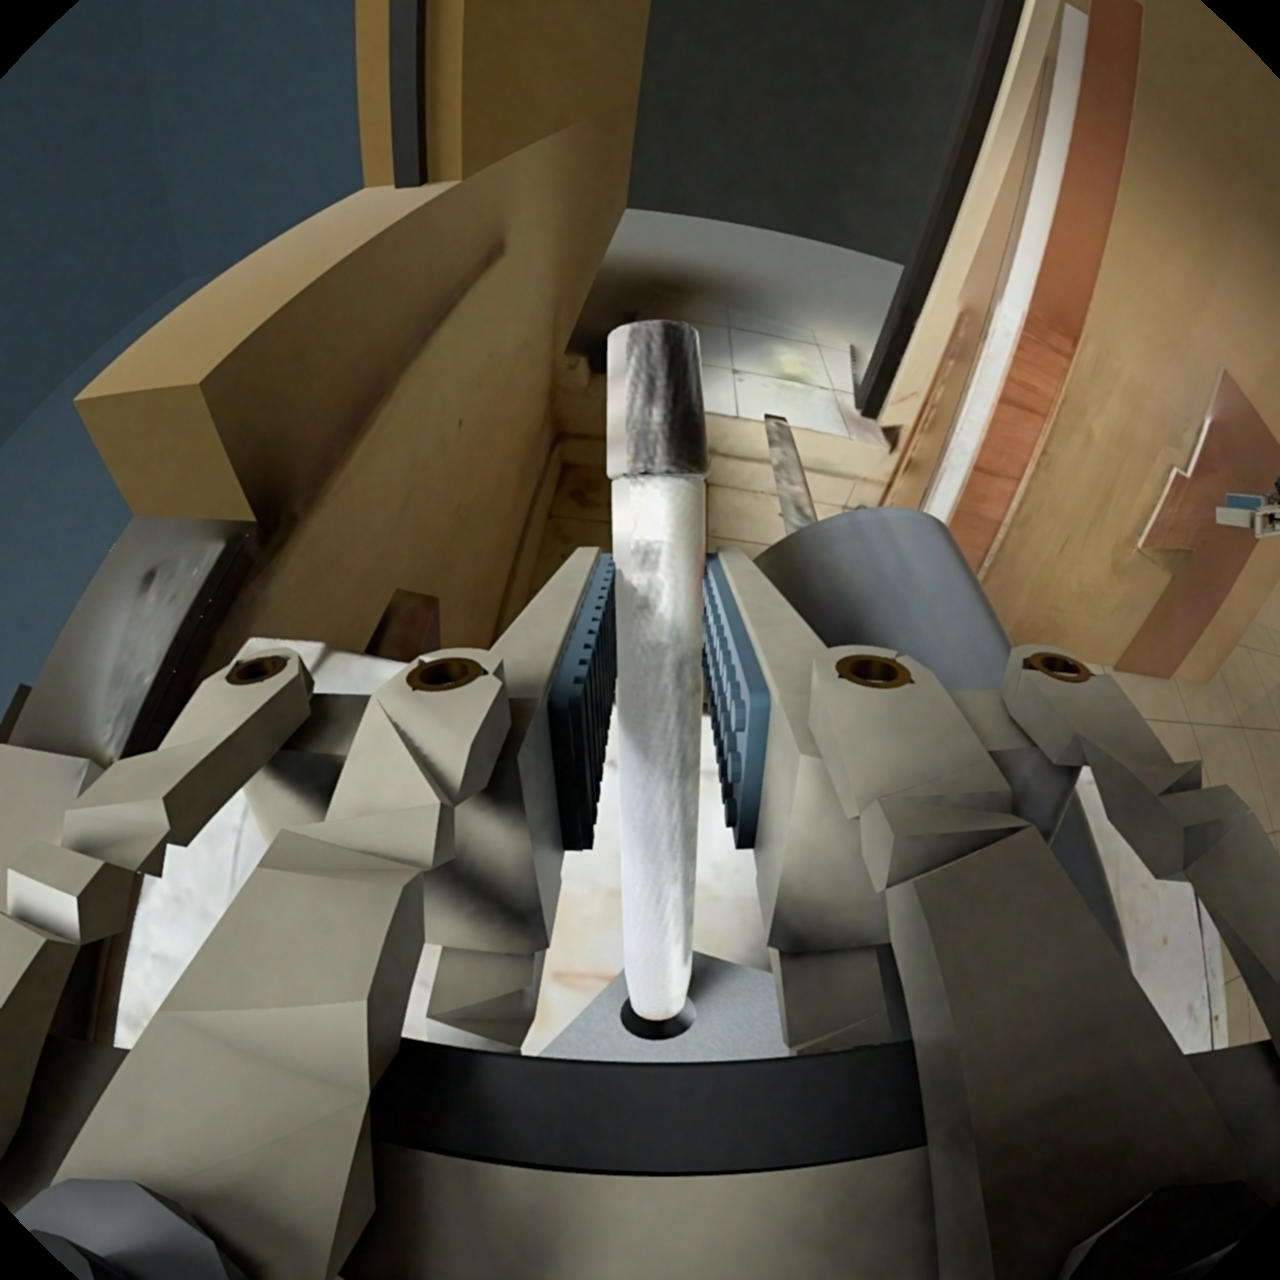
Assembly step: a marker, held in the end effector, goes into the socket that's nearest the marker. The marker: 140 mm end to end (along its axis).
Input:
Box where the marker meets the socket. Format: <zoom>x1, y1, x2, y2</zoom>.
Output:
<zoom>530, 830, 850, 1150</zoom>
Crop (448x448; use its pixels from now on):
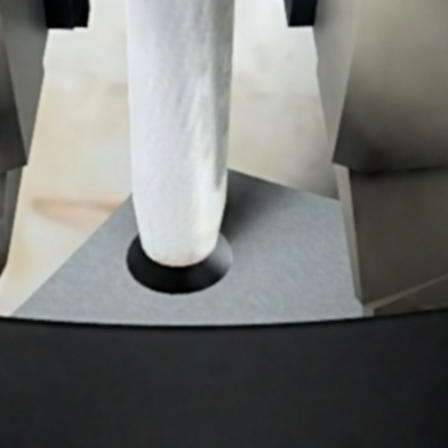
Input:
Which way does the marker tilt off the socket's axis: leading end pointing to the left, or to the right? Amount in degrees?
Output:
Left, 1°
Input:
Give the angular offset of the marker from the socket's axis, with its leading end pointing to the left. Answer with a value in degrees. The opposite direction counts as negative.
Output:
1
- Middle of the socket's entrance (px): (177, 254)
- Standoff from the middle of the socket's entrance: 1.4 mm
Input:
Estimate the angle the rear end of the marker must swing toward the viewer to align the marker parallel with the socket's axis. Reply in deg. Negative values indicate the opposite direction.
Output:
-1
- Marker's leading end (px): (177, 241)
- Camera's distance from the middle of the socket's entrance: 14.7 cm
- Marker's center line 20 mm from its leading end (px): (178, 158)
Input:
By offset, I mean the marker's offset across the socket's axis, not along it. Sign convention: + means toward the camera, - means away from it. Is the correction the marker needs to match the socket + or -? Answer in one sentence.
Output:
The correction is +.
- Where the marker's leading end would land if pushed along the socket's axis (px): (178, 246)
